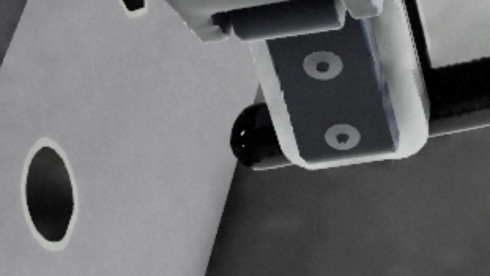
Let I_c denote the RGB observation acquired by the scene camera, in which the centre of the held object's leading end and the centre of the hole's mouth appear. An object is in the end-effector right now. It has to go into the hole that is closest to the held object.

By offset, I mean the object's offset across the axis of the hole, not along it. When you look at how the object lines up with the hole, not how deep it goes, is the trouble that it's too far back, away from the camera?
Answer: Yes
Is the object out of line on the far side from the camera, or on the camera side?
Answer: On the far side from the camera, 3.0 mm.
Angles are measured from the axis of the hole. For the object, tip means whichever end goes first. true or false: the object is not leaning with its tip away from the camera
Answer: true
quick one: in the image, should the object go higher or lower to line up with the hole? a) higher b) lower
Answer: b
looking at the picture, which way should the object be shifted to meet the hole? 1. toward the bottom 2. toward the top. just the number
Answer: 1
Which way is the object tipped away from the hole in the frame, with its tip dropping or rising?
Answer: rising
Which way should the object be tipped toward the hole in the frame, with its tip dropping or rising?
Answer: dropping
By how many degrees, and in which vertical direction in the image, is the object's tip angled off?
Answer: 2° up
